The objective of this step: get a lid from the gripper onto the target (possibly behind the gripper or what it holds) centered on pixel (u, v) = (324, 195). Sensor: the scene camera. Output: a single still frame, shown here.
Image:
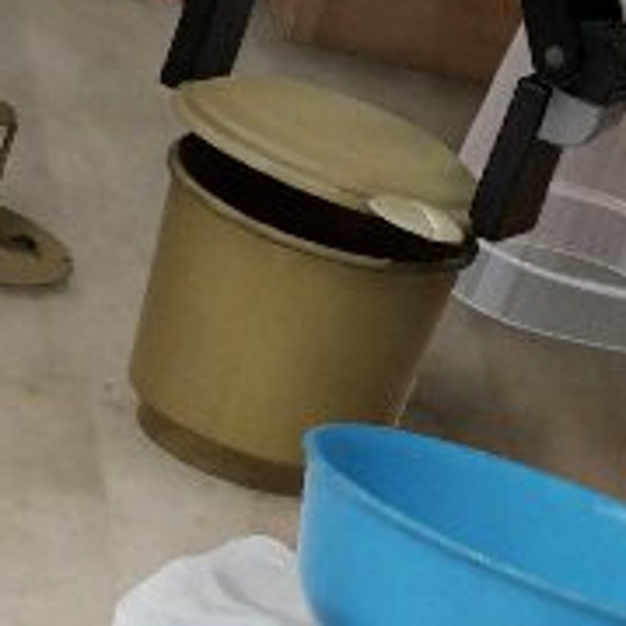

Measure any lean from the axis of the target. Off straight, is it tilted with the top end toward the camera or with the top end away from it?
Top away
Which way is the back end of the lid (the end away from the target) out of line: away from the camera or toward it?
Away from the camera
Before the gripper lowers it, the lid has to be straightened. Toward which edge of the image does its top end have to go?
Left
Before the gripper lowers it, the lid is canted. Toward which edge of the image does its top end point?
Right
